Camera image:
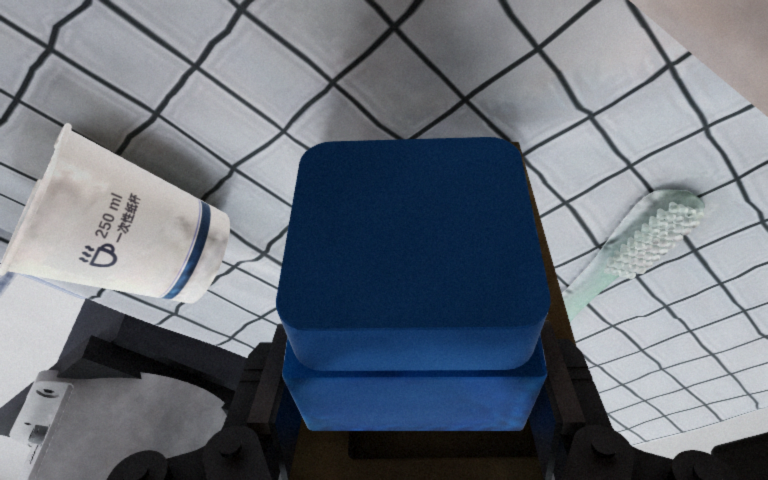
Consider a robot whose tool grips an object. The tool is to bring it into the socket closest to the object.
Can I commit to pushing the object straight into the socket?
No. Swing the object's rear end 3 deg away from the viewer, pivoting on its leading end. Move the object 12 mm to the right and 2 mm away from the viewer. Then push it straight in.
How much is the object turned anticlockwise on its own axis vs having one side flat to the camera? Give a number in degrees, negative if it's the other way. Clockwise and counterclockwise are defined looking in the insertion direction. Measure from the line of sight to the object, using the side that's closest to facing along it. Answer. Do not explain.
0
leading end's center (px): [412, 333]
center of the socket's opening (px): [447, 359]
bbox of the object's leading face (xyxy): [306, 254, 525, 431]
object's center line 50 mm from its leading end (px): [410, 238]
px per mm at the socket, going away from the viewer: 2.5
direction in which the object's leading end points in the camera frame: [0.05, 0.62, 0.78]
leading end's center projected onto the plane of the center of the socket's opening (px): [411, 360]
